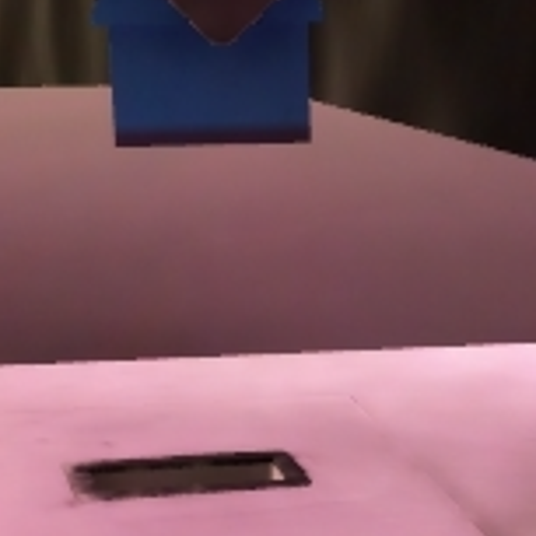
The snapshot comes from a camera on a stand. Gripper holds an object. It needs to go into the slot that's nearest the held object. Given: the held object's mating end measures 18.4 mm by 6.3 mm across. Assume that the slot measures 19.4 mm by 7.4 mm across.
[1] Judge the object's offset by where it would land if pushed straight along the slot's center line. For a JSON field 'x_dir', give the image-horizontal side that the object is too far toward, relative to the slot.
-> right

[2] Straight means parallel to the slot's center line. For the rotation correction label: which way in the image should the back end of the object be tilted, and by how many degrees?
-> Right, 3°
